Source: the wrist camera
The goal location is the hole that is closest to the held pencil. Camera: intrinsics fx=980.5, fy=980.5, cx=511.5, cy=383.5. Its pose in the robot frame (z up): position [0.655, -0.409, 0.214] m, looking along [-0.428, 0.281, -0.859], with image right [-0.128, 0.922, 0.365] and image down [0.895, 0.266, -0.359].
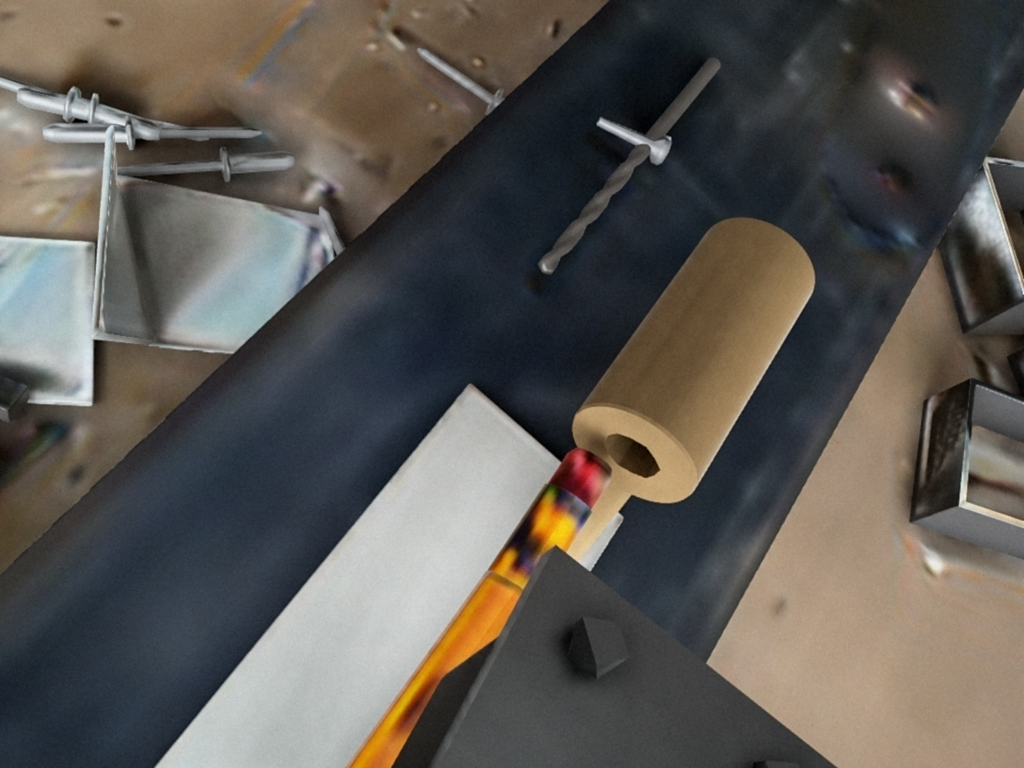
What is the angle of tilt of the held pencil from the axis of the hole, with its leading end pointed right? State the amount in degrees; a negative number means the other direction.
+1
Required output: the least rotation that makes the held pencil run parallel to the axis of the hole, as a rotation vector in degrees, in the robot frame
[-6, -12, -2]
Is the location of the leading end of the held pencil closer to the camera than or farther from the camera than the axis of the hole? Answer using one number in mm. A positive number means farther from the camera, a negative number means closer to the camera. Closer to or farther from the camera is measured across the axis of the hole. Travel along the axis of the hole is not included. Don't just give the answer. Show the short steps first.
Leading end at (595, 459), hole at (631, 456)
Gap along the axis ≈ 3.1 mm
Pushed straight in, it lands at (605, 444)
Its miss has a component of 5.1 px farther from the camera
Scale that way ≈ 3.41 px/mm
Offset = 5.1 / 3.41 = 1.5 mm
Answer: +1.5
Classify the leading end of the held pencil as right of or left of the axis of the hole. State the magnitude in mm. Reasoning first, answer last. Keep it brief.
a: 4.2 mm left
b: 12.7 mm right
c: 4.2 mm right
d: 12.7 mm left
Leading end at (595, 459), hole at (631, 456)
Gap along the axis ≈ 3.1 mm
Pushed straight in, it lands at (605, 444)
Its miss has a component of 28.3 px left
Scale that way ≈ 6.67 px/mm
Offset = 28.3 / 6.67 = 4.2 mm
Answer: a
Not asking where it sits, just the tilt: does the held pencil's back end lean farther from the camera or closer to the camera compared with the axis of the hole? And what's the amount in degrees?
farther, 13 deg
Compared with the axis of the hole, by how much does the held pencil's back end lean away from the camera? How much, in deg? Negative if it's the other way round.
+13
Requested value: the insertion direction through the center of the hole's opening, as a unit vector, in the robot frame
[-0.89, 0.45, 0.00]
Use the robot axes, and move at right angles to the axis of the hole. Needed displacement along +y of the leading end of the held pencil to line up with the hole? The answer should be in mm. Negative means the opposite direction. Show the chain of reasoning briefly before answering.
Move right ≈ 4.2 mm, along [0.44, 0.87, 0.21]
Move farther from the camera ≈ -1.5 mm, along [0.10, 0.19, -0.98]
y: 4.2 × 0.87 + -1.5 × 0.19 = 3.4 mm
Answer: +3.4
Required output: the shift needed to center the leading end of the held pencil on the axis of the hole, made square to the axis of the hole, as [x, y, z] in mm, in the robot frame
[1.7, 3.4, 2.4]
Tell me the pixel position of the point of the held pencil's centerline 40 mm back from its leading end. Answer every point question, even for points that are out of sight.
(437, 687)
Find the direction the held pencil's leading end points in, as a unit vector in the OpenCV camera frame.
[0.57, -0.77, 0.30]
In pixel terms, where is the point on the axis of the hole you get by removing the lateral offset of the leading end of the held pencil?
(621, 471)
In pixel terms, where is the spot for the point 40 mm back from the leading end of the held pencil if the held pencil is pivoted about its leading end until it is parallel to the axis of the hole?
(444, 679)
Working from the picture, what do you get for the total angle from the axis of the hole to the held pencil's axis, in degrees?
13 deg
